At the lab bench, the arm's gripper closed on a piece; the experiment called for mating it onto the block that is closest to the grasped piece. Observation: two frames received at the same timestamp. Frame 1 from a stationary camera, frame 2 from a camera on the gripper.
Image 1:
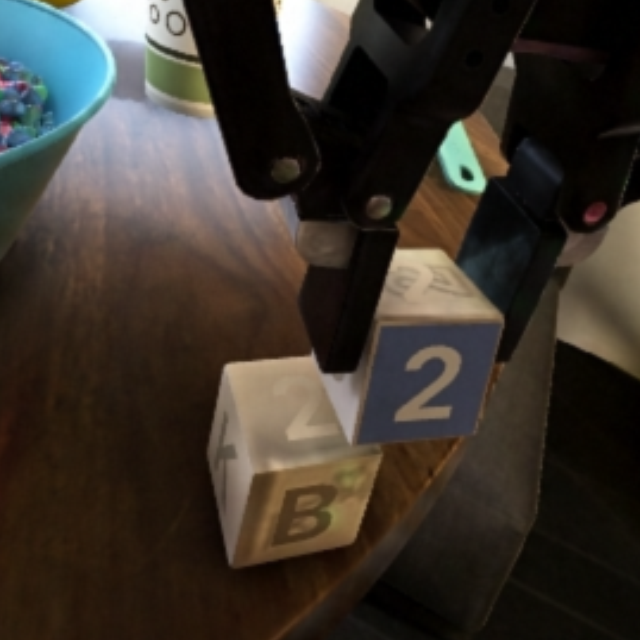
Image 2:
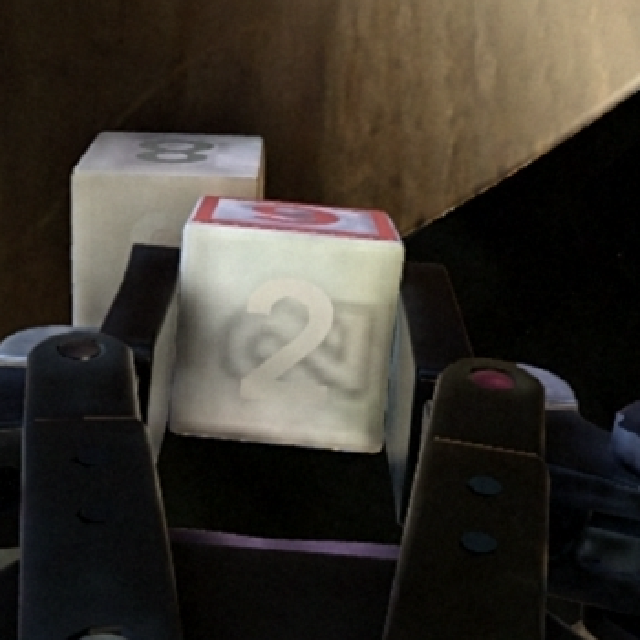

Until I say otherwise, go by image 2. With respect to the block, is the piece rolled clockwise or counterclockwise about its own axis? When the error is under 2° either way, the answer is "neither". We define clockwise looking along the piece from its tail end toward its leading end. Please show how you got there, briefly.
Across its leading end, its midline runs from (191, 287) to (380, 305)
Matched to the block, that would run from (191, 293) to (380, 300)
So it's rolled about 4° clockwise
So: clockwise
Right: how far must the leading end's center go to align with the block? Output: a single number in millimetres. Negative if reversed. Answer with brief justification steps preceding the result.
Leading end at (285, 296), block at (163, 263)
Gap along the axis ≈ 4.0 mm
Pushed straight on, it lands at (286, 288)
Its miss has a component of 124.9 px right
Scale that way ≈ 6.3 px/mm
Offset = 124.9 / 6.3 = 19.8 mm
So: -19.8
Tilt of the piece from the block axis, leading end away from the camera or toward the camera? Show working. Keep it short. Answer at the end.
If it were straight, the piece would be seen about 19° from end-on
It's seen about 11° from end-on
Its tail end leans 19 - 11 = 8° toward the camera, so its leading end points away from the camera
So: away
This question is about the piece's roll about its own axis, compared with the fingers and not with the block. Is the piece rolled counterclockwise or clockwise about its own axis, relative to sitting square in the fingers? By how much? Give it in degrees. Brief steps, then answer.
Across its leading end, its midline runs from (191, 287) to (380, 305)
Square in the fingers, that would run from (191, 289) to (380, 304)
So it's rolled about 1° clockwise
So: clockwise, 1°
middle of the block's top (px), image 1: (300, 405)
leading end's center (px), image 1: (388, 394)
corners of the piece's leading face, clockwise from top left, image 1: (309, 355), (418, 351), (477, 438), (349, 449)
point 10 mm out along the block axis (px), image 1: (309, 371)
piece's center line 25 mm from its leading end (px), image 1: (409, 297)
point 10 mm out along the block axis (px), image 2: (156, 283)
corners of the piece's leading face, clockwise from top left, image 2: (199, 193), (390, 211), (370, 398), (183, 379)
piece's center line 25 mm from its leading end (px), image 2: (284, 332)
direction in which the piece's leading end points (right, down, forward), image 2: [0.04, -0.15, 0.99]
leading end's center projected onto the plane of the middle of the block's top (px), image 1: (384, 407)
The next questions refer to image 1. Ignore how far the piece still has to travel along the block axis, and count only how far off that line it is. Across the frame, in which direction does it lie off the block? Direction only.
right
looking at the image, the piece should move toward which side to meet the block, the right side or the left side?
the left side
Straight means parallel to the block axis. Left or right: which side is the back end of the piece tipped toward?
Left
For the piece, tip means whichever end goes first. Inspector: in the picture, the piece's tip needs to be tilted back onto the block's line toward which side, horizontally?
Left
